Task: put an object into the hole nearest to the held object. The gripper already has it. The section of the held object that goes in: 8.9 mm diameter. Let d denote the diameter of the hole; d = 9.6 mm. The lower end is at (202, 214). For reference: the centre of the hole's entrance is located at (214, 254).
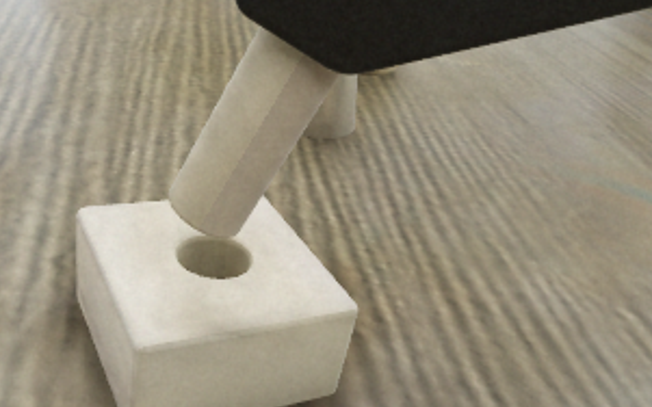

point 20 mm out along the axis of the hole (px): (233, 109)
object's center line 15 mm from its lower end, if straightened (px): (217, 82)
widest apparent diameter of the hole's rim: 74 px
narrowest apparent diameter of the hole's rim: 41 px
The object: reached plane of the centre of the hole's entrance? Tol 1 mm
no
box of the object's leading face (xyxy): [166, 188, 238, 241]
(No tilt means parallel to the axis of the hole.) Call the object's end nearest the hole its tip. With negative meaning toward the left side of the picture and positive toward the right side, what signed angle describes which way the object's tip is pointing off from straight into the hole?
-22°
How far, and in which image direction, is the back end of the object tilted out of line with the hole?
22° to the right
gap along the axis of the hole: 11.1 mm
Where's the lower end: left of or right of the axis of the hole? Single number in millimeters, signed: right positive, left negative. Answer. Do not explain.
-1.9
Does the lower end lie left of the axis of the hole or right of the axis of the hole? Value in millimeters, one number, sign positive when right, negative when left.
-1.9
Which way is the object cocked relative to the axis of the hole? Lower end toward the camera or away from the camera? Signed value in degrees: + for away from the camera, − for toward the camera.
0
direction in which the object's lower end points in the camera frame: [-0.53, 0.71, 0.47]
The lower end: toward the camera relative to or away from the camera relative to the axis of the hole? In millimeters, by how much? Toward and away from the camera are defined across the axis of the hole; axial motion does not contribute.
toward, 9.2 mm
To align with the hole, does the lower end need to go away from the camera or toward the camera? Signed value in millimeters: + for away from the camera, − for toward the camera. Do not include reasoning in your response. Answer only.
9.2
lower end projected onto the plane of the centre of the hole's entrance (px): (193, 294)
